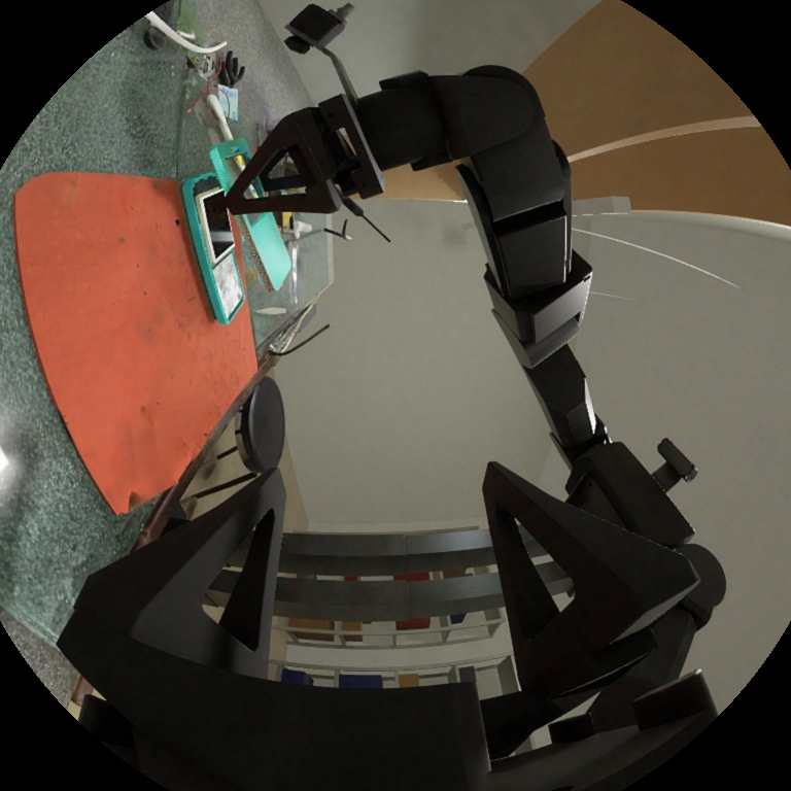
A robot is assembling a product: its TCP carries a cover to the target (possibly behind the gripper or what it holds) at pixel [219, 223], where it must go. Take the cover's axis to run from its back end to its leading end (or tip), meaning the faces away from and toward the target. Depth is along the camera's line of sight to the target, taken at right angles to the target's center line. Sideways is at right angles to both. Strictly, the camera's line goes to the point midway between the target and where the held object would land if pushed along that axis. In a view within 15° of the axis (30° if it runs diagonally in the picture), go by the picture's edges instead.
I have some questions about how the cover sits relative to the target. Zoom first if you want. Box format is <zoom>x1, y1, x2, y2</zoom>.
<zoom>140, 130, 370, 360</zoom>
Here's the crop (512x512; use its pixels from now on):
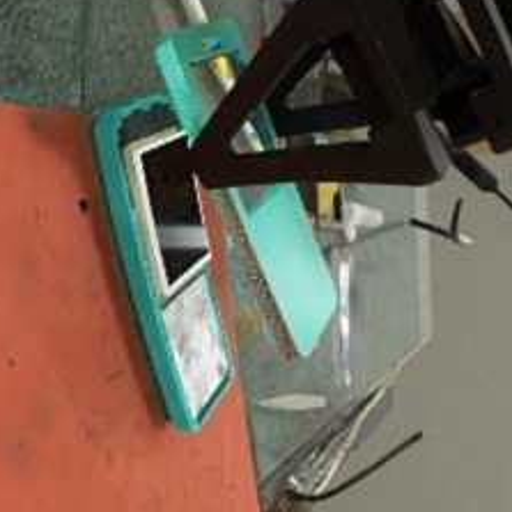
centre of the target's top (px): x=177, y=208
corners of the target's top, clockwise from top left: x=136, y=150, x=188, y=129, x=212, y=258, x=169, y=296
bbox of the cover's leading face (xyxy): [147, 37, 319, 368]
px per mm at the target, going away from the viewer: 1.3
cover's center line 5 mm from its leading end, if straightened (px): x=255, y=193
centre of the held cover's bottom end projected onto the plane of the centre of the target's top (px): x=176, y=209
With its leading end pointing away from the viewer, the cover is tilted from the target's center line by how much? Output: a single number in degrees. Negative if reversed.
4
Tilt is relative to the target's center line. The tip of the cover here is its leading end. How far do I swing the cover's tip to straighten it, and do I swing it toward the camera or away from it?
4°, toward the camera
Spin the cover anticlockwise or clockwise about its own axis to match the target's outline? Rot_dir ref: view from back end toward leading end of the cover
clockwise
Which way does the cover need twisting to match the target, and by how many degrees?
Clockwise, 4°
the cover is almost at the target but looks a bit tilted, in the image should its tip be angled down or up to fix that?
its tip should be angled up.
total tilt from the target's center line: 11 degrees
